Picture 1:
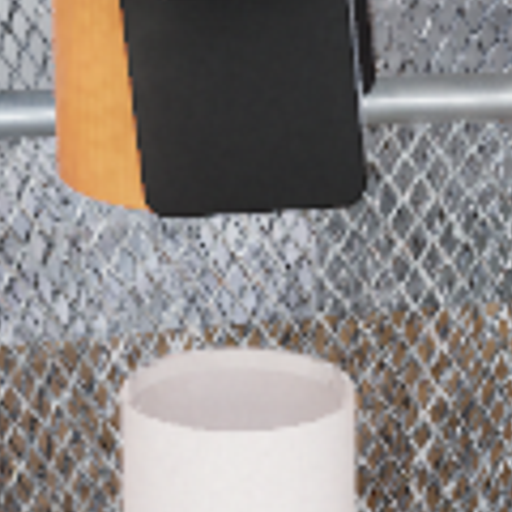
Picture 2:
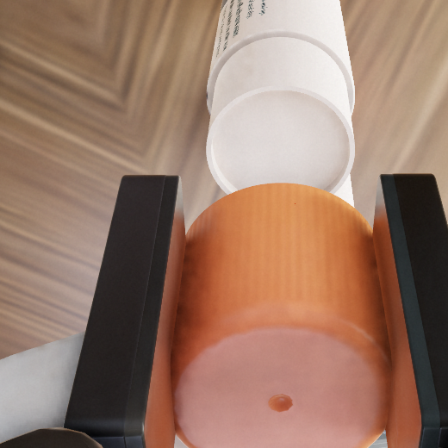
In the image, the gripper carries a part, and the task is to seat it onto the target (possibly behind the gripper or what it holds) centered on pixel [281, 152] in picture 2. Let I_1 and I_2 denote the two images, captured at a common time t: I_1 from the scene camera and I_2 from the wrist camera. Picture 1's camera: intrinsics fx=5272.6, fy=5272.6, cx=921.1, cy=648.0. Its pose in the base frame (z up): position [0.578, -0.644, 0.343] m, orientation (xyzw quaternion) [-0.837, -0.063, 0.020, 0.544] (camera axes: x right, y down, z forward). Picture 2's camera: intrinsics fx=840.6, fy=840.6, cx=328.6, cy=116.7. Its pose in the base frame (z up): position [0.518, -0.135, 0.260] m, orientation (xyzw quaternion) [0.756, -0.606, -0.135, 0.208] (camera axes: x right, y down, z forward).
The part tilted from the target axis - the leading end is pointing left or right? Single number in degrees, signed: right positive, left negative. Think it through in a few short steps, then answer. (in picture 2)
Leading end at [280, 265]
20 mm back along its center line: [280, 374]
If it were straight, that would be at [280, 373]
The difference has a component of 0.6 px right
At about 8.54 px/mm, that's 0.6 / 8.54 = 0.1 mm
Its rear end leans asin(0.1 / 20) = 0° that way
So: 0
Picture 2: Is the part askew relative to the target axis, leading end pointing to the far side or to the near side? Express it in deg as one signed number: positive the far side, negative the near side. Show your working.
If it were straight, the part would be seen about 39° from end-on
It's seen about 39° from end-on
Its rear end leans 39 - 39 = 0°
So: 0
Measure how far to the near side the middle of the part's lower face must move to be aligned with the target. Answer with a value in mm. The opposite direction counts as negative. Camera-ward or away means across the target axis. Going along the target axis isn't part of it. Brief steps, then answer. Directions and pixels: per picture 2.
Picture 2: leading end at [280, 265], target at [281, 152]
Picture 1: leading end at [196, 167], target at [238, 388]
Let g be the gap along the axis, d the offset away from picture 2's camera, and s the offset to the right in picture 2
s ≈ 0.0 mm
In picture 2 it looks 15.6 mm out along the axis: 0.51 g + 0.86 d = 15.6
In picture 1 it looks 22.4 mm out along the axis: 0.93 g + 0.02 d - 0.36 s = 22.4
Solving: g = 24.0 mm, d = 3.9 mm
So: +3.9
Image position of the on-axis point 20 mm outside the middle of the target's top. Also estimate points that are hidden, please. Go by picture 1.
[234, 204]
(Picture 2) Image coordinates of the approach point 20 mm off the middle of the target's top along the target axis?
[280, 226]
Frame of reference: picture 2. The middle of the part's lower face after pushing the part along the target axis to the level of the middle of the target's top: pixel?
[281, 172]
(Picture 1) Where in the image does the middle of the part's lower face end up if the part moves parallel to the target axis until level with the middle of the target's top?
[201, 388]
